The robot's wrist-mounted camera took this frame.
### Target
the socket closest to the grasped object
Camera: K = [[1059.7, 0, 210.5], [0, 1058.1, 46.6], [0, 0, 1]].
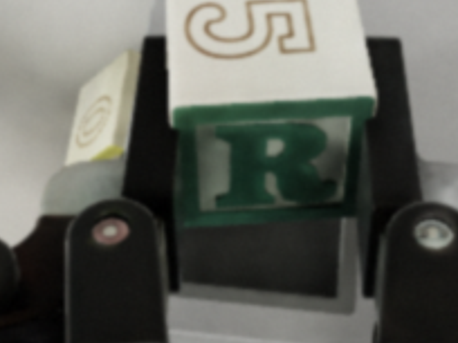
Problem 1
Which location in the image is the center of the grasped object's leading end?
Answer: (262, 153)
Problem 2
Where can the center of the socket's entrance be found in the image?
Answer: (261, 211)
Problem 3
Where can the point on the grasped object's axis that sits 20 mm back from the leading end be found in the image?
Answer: (263, 74)
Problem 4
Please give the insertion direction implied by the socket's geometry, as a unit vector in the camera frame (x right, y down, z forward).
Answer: [0.04, 0.55, 0.83]
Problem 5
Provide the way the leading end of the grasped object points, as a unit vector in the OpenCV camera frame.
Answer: [0.03, 0.71, 0.70]
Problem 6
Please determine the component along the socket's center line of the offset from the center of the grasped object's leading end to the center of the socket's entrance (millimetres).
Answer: 19.6
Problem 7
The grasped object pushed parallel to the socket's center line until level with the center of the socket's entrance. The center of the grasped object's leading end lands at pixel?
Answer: (262, 202)
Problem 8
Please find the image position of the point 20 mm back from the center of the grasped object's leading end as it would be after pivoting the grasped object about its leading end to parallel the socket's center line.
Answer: (263, 94)
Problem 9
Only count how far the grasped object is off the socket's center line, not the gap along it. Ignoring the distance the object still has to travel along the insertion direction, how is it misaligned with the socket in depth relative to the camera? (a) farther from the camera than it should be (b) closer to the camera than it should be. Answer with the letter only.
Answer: a
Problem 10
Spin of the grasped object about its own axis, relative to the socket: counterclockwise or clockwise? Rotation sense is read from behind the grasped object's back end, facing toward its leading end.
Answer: counterclockwise
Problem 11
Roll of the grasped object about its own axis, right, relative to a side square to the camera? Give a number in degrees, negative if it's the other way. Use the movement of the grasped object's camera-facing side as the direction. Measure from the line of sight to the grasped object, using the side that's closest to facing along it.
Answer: 5
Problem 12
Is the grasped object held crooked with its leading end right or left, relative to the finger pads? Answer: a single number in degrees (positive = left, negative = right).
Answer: 0
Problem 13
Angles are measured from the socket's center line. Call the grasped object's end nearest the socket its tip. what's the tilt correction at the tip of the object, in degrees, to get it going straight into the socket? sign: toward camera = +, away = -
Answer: -12°
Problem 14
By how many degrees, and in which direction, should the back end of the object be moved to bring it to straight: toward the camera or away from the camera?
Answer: 12°, toward the camera
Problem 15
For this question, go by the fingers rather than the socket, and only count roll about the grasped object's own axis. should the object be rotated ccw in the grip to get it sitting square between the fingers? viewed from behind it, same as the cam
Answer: no
